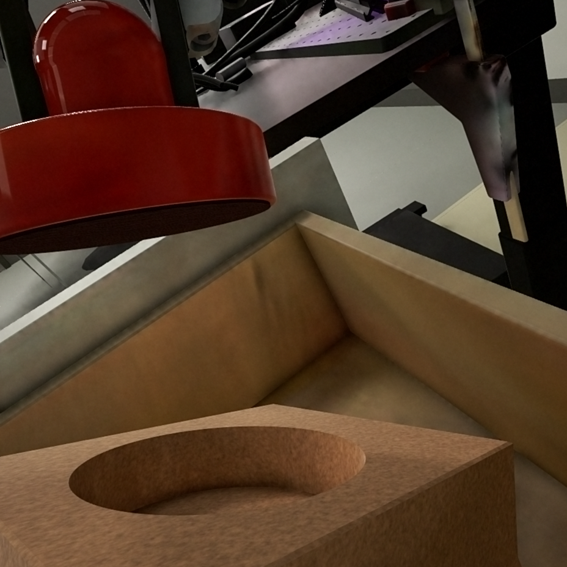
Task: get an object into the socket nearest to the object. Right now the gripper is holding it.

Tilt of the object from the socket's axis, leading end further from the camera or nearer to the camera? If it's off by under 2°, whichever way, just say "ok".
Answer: Further

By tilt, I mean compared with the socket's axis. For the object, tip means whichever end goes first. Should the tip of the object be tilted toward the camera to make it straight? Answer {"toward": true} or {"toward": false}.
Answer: {"toward": true}

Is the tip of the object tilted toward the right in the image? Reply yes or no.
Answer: yes

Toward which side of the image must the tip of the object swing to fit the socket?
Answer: Left
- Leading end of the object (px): [141, 230]
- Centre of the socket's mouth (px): [225, 457]
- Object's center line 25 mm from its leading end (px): [119, 135]
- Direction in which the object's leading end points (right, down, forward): [0.19, 0.98, 0.11]
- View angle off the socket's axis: 74°
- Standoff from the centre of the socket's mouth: 62 mm
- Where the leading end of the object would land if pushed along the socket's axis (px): [143, 463]
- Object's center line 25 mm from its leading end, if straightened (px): [140, 138]
